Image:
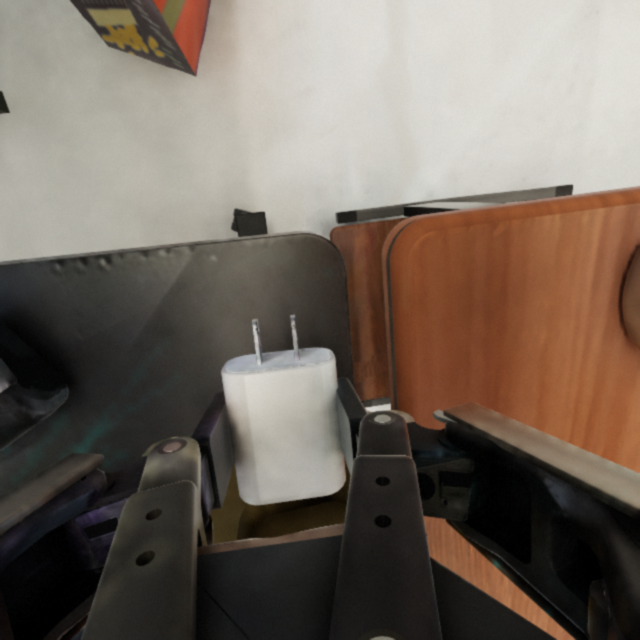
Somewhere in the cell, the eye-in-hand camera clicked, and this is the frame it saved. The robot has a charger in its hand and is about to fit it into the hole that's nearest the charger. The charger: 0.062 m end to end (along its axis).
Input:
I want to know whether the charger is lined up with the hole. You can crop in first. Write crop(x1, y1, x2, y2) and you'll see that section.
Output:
crop(70, 250, 460, 640)
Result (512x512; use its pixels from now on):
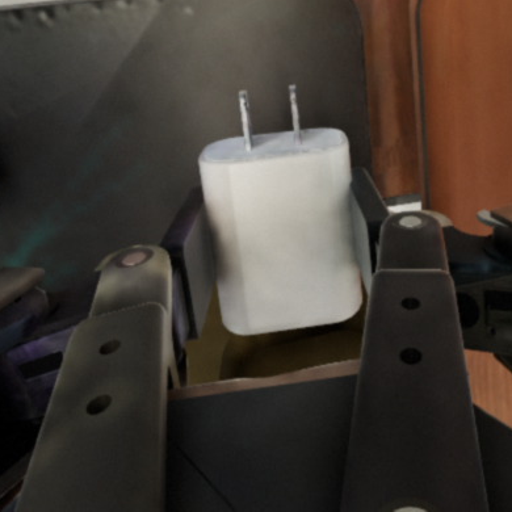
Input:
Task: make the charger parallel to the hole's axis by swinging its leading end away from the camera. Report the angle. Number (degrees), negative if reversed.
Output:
8
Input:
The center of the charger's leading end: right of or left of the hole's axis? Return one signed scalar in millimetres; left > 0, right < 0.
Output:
-3
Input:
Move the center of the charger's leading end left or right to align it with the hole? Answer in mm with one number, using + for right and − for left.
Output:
-3
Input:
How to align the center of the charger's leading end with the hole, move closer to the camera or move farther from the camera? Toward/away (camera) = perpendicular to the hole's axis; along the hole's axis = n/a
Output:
Closer
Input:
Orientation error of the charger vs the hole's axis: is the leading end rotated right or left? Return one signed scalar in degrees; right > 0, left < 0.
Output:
-8
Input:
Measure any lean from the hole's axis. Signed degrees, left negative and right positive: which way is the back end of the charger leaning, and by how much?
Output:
+8°
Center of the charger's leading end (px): [293, 302]
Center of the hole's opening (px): [295, 350]
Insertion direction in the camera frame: [0.19, 0.92, 0.33]
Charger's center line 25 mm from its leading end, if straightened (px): [272, 229]
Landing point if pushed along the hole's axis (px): [301, 332]
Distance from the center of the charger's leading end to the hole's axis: 6 mm
